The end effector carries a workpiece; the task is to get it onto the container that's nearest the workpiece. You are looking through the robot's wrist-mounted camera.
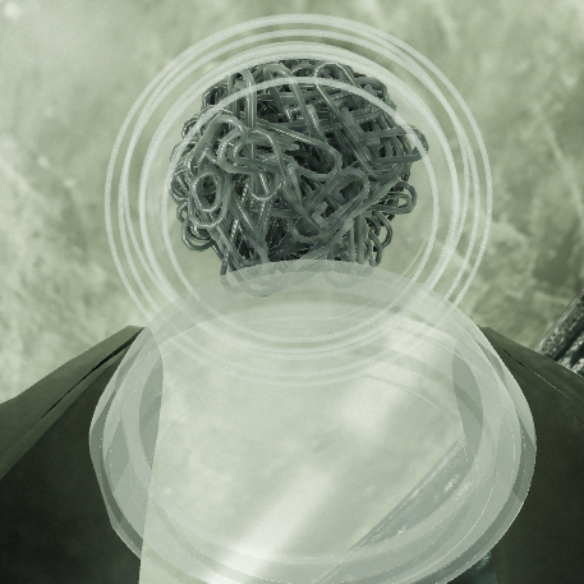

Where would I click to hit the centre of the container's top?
(302, 222)

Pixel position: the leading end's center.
(312, 448)

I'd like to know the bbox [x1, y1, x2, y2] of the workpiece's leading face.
[114, 258, 507, 565]

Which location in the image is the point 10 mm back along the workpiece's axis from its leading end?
(313, 497)

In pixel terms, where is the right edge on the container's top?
(462, 204)

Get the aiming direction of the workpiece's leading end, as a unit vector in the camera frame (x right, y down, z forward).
[-0.07, -0.28, 0.96]

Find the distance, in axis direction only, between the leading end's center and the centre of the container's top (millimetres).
15.6

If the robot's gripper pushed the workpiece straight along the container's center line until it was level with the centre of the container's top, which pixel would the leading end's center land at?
(304, 385)

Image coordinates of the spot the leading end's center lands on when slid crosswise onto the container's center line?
(309, 265)

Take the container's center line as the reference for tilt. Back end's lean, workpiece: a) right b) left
b

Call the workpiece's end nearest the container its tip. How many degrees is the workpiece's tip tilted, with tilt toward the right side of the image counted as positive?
2.9°

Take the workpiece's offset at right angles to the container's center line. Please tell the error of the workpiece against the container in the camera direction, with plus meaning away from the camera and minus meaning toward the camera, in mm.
+29.0 mm

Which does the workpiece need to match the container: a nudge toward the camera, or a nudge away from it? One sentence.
It needs a nudge toward the camera.

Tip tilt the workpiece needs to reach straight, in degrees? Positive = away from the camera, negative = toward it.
-3.9°

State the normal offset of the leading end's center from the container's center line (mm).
29.1
